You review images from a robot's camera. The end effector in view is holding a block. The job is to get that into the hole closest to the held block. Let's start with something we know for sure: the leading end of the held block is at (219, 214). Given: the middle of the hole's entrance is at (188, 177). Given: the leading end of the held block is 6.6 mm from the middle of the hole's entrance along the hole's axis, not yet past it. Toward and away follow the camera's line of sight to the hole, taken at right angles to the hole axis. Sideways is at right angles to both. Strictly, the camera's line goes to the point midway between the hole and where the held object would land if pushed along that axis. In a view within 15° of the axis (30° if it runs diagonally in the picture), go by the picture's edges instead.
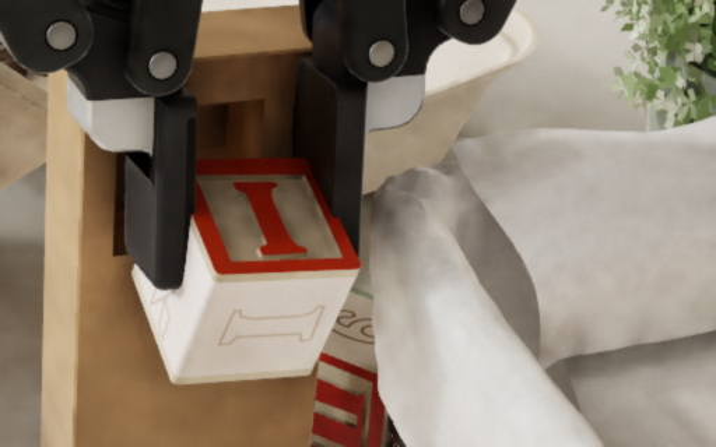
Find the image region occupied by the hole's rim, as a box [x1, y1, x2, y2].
[112, 98, 265, 256]

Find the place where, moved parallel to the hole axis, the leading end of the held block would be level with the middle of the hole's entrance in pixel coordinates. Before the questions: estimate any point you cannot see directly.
(207, 199)

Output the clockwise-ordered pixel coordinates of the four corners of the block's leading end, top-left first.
(169, 159), (310, 157), (265, 265), (129, 270)

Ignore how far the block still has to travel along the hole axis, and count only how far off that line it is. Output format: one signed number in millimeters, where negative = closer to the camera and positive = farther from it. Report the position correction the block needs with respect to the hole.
-6.8

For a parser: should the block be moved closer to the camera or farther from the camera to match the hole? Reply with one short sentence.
It should be moved closer to the camera.

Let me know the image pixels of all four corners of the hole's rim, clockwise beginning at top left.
(118, 113), (265, 98), (253, 237), (112, 256)

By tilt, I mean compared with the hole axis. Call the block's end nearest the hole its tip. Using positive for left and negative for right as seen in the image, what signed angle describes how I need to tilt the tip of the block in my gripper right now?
12°

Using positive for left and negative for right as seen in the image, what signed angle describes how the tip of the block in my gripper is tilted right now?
-12°

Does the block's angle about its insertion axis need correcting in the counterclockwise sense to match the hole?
Yes.

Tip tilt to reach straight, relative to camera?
14° away from the camera.

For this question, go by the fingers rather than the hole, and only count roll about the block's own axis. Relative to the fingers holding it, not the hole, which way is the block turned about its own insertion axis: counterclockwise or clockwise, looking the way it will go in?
Clockwise

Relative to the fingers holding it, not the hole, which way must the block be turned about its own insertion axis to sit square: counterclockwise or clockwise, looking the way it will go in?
Counterclockwise

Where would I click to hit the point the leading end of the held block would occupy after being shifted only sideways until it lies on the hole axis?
(200, 192)

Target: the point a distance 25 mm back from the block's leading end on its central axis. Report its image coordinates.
(259, 309)

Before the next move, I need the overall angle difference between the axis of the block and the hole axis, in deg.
18°
